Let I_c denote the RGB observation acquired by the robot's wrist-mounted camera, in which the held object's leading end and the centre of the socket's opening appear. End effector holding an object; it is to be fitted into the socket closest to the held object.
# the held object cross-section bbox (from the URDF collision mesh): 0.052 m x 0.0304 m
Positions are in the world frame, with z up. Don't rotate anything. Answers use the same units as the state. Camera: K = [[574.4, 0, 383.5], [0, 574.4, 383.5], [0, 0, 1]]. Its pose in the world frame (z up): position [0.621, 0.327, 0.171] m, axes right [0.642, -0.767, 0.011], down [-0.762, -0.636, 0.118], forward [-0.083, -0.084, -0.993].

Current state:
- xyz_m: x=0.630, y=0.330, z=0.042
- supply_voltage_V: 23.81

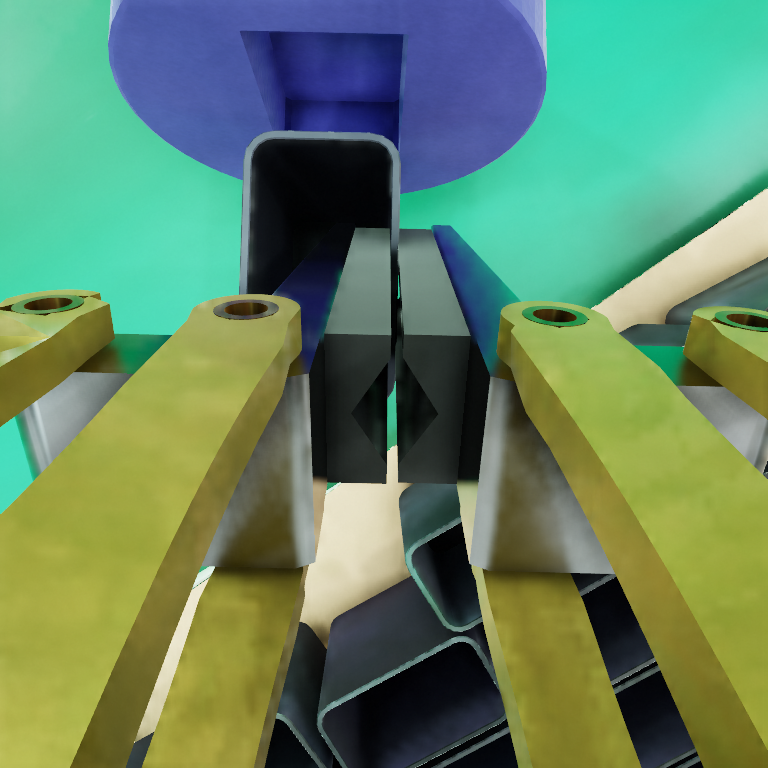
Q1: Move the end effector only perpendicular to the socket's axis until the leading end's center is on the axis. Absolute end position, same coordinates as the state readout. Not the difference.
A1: x=0.630, y=0.330, z=0.043
